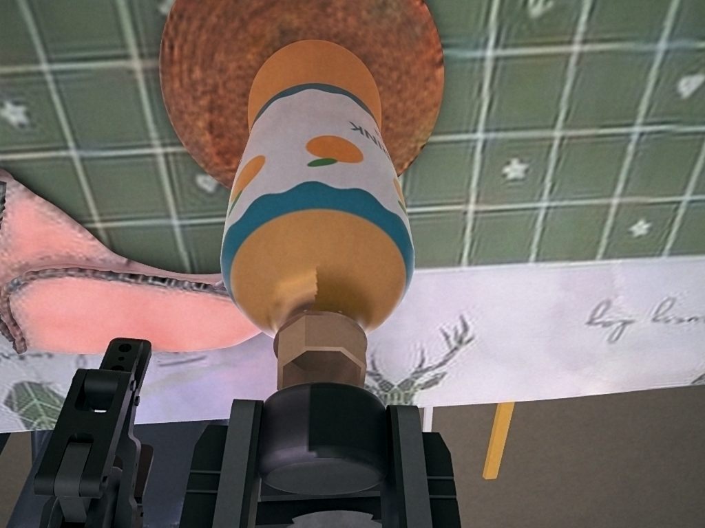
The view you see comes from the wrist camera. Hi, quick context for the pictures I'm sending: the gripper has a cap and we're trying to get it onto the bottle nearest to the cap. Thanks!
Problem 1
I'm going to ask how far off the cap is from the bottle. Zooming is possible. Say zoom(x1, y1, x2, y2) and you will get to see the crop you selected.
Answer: zoom(170, 278, 420, 528)
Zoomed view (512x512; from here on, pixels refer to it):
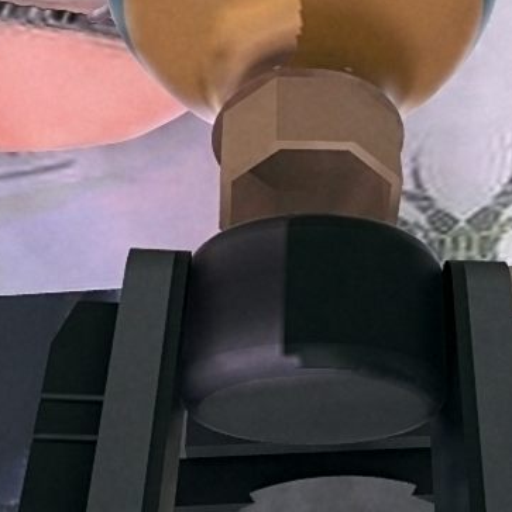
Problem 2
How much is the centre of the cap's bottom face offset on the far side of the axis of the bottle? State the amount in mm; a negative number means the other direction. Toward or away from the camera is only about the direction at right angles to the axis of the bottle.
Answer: -2.8
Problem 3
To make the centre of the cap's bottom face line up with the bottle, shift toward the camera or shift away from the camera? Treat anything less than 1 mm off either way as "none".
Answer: away
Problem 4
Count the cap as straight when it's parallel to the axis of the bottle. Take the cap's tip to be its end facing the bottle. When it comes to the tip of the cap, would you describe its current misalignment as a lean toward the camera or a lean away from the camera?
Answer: Toward
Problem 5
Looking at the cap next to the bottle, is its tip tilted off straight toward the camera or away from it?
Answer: Its tip is tilted off toward the camera.
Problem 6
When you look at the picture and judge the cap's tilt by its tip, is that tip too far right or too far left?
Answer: The tip is too far right.
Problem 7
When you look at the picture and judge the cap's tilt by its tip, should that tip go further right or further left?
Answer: The tip should go further left.
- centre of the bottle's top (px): (309, 206)
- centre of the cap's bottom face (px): (315, 260)
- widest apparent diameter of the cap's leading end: 249 px
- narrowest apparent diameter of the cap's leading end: 102 px
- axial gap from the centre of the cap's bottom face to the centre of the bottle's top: 11.0 mm
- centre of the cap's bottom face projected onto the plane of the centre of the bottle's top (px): (313, 191)
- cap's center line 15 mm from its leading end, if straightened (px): (318, 371)
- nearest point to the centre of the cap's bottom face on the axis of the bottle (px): (310, 275)
